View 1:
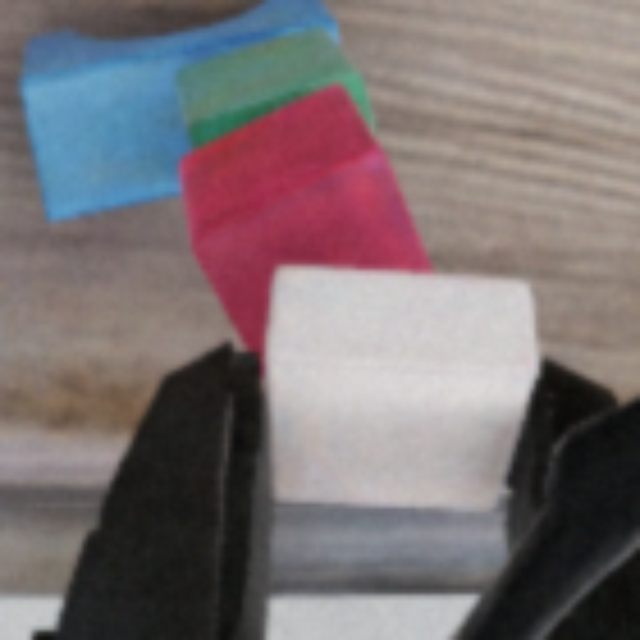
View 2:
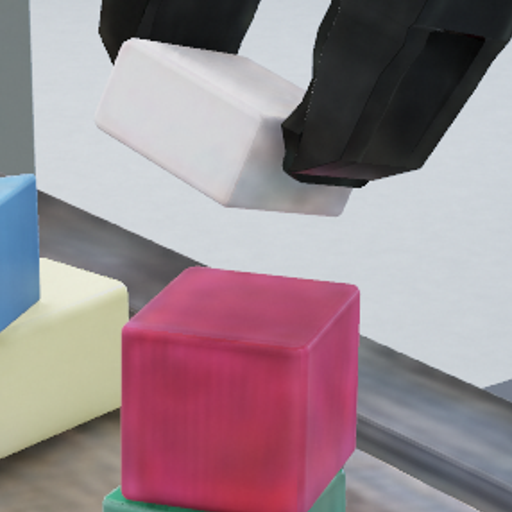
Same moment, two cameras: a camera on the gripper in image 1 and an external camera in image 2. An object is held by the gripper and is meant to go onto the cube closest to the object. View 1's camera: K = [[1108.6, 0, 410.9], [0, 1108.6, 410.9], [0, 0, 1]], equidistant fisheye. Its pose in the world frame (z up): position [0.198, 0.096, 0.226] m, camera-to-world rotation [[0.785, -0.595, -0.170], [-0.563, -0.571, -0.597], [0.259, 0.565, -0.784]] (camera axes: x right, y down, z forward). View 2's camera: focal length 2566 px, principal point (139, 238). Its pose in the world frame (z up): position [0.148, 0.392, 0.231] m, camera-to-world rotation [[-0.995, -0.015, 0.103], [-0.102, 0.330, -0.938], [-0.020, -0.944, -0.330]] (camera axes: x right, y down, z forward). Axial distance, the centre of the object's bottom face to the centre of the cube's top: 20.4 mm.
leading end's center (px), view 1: (393, 347)
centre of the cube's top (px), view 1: (325, 279)
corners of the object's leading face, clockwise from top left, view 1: (273, 260), (531, 276), (495, 421), (275, 409)
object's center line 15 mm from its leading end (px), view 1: (392, 443)
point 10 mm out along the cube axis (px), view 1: (339, 314)
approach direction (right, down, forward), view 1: [-0.26, -0.56, 0.78]
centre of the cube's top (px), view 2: (242, 303)
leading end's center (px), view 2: (215, 172)
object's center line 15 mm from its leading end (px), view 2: (252, 83)
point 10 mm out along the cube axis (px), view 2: (241, 242)
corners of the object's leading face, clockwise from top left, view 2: (87, 124), (206, 138), (342, 220), (226, 210)
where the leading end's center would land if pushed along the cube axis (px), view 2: (216, 296)
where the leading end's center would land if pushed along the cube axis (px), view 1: (358, 273)

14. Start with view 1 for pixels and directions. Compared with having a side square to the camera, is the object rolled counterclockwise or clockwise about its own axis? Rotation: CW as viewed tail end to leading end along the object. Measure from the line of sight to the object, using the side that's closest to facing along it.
clockwise

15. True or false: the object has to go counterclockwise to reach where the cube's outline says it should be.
True.

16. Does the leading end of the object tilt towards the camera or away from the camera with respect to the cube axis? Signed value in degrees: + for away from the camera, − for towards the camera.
-12

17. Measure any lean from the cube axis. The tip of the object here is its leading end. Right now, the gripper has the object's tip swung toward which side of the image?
Right
